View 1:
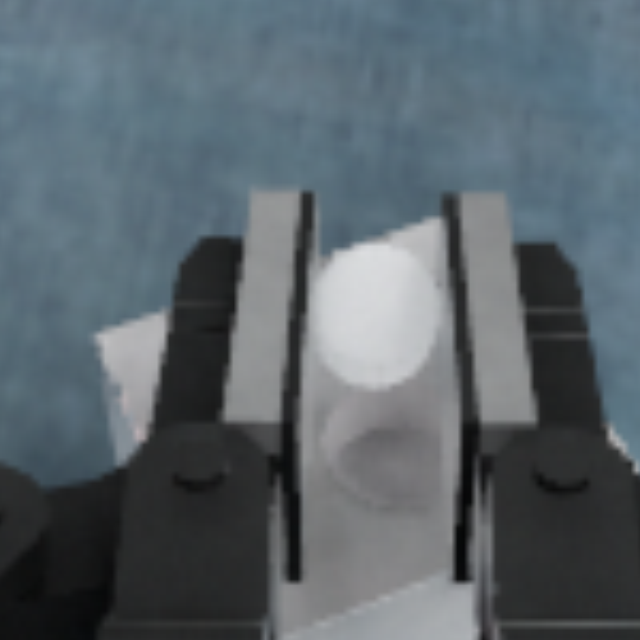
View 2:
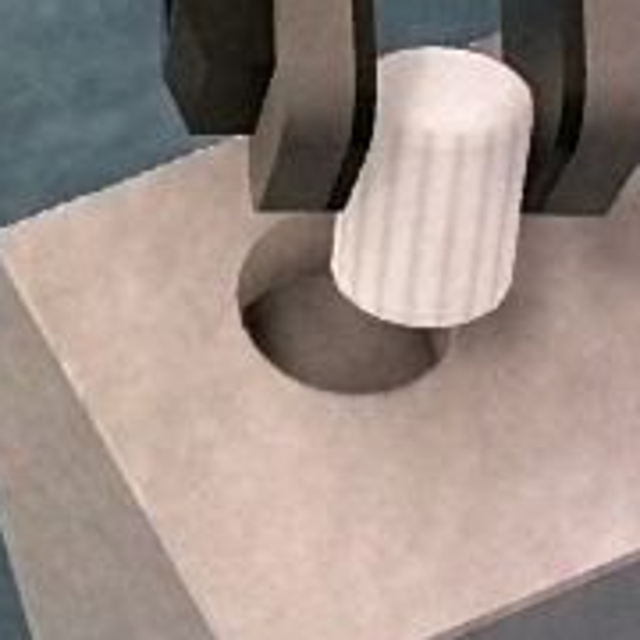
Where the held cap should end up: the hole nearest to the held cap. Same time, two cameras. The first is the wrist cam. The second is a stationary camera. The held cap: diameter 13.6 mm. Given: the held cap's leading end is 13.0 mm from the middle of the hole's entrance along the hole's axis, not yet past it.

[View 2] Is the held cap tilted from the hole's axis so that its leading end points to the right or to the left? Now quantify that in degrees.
Right, 7°
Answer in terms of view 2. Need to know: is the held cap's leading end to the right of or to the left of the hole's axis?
Right
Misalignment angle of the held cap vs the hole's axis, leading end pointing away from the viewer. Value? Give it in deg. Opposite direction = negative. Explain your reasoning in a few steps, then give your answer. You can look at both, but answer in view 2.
Leading end at (418, 288)
10 mm back along its center line: (431, 177)
If it were straight, that would be at (438, 219)
The difference has a component of 47.0 px away from the viewer
At about 10.9 px/mm, that's 47.0 / 10.9 = 4.3 mm
Its rear end leans asin(4.3 / 10) = 25° that way, so its leading end points toward the viewer
So: -25
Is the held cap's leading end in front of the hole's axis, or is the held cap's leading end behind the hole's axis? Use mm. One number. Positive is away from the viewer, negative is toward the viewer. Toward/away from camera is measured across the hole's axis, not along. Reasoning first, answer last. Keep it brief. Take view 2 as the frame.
View 2: leading end at (418, 288), hole at (348, 299)
View 1: leading end at (373, 331), hole at (400, 441)
Let g be the gap along the axis, d the offset away from view 2's camera, and s the offset to the right in view 2
s ≈ 5.1 mm
In view 2 it looks 2.1 mm out along the axis: 0.53 g + 0.85 d - 0.01 s = 2.1
In view 1 it looks 12.6 mm out along the axis: 0.54 g - 0.82 d + 0.19 s = 12.6
Solving: g = 13.0 mm, d = -5.6 mm
So: -5.6
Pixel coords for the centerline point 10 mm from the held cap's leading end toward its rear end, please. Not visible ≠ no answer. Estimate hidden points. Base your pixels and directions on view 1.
(375, 317)
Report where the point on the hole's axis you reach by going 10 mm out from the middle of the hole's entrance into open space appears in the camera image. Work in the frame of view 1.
(402, 395)
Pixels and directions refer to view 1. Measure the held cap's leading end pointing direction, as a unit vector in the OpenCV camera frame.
[-0.06, 0.40, 0.91]
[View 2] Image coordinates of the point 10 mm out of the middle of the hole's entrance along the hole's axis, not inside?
(364, 234)
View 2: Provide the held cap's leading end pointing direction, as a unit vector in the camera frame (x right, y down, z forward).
[0.03, 0.83, 0.55]
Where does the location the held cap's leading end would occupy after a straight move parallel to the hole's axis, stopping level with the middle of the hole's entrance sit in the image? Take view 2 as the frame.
(395, 371)
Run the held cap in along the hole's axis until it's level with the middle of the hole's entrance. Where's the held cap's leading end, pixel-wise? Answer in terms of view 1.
(372, 393)
